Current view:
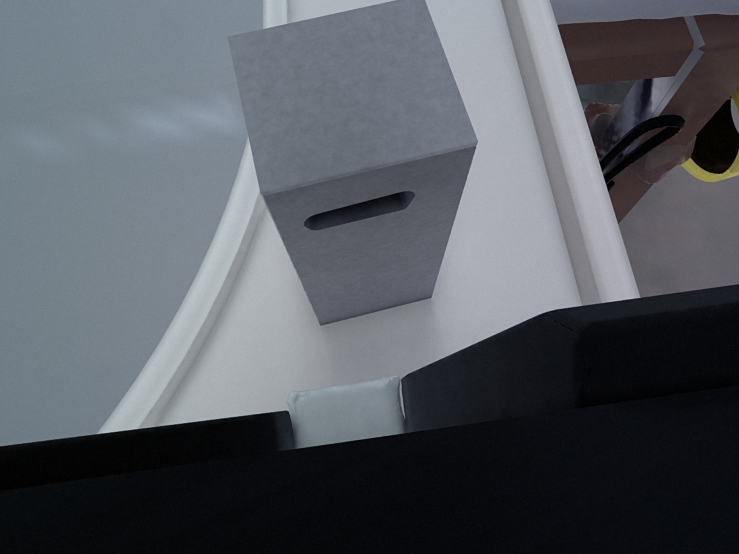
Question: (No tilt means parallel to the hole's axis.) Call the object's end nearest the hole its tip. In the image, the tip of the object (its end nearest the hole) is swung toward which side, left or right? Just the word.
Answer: right
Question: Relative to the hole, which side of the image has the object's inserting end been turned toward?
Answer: Right
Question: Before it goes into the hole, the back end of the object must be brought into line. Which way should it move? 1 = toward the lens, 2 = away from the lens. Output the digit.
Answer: 2
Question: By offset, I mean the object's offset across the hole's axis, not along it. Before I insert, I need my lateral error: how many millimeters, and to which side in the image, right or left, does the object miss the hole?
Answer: 11.9 mm, left
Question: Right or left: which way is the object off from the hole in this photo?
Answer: It's off to the left.
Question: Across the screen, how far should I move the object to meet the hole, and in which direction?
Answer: 11.9 mm to the right
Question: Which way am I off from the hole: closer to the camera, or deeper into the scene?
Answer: Deeper into the scene.
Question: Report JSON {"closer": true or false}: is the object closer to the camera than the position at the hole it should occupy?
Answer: {"closer": false}
